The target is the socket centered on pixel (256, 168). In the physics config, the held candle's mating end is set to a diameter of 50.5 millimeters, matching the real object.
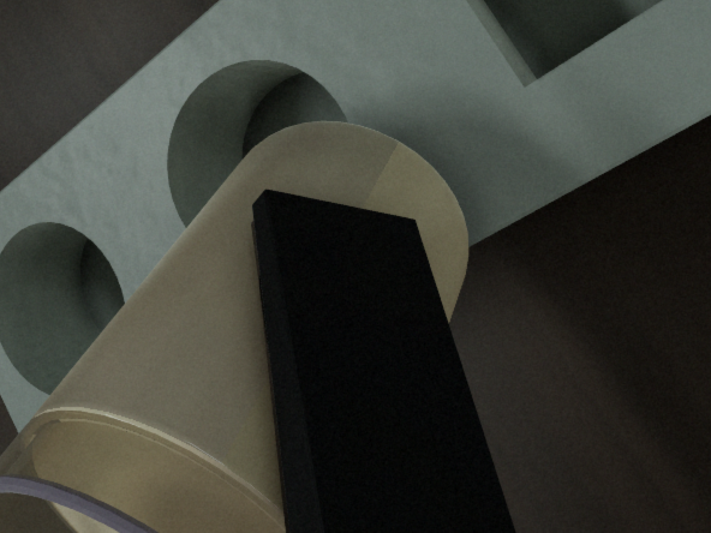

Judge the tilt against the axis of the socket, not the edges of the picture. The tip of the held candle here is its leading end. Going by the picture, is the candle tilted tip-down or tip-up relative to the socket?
tip-up
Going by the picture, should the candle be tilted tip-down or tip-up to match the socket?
tip-down
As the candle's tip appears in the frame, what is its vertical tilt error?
Tip tilted up
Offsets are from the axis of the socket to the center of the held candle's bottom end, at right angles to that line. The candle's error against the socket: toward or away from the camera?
Toward
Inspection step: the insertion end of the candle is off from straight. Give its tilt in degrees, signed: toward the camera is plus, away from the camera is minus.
10°
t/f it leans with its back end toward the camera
false
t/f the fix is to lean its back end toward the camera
true
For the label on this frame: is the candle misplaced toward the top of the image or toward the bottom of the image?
Bottom
